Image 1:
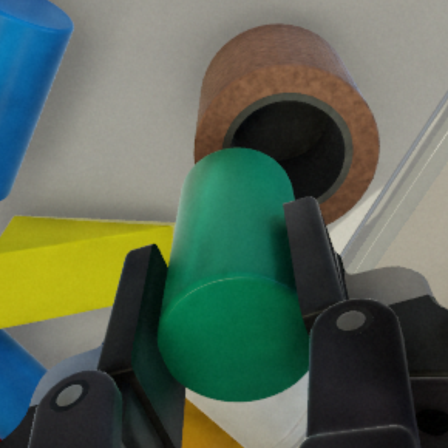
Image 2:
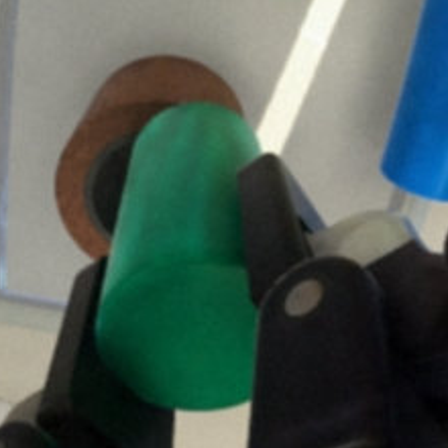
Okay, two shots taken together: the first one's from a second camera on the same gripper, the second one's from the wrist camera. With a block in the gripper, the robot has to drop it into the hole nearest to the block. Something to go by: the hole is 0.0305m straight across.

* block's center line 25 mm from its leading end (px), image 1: [237, 246]
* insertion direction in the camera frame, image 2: [0.00, -0.36, 0.93]
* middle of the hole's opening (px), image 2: [154, 197]
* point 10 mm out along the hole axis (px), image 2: [151, 217]
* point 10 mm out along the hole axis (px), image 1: [290, 172]
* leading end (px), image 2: [197, 162]
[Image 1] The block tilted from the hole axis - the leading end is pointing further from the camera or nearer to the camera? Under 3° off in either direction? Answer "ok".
ok
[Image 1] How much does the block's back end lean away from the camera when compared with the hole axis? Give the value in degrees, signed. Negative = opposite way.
-1
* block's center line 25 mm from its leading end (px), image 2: [197, 216]
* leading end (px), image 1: [236, 197]
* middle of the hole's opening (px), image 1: [287, 156]
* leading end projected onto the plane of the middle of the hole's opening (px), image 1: [236, 185]
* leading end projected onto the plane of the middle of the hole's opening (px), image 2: [197, 151]
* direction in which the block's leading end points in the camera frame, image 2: [-0.01, -0.37, 0.93]
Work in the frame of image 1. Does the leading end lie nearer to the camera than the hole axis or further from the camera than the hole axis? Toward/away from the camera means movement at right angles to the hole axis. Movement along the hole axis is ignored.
further
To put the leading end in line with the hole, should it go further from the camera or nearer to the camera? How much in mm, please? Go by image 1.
nearer, 6.9 mm
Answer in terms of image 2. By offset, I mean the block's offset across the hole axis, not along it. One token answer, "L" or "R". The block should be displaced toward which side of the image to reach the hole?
L
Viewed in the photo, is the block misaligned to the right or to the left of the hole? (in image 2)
Right
